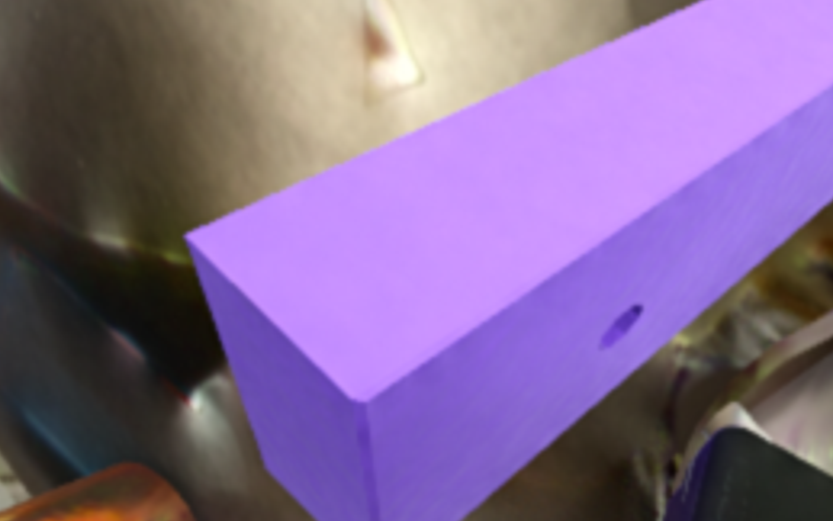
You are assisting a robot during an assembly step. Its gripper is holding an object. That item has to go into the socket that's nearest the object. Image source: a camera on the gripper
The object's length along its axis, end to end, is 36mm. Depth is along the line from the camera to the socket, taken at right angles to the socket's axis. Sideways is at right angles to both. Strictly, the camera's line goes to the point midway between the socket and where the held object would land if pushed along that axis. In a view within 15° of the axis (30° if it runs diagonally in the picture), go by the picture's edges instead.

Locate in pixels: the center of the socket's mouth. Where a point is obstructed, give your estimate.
(621, 327)
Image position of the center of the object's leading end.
(719, 417)
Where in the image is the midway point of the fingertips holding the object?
(774, 496)
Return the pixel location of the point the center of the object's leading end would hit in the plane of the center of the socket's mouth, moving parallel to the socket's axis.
(622, 331)
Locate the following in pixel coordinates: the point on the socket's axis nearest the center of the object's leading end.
(719, 414)
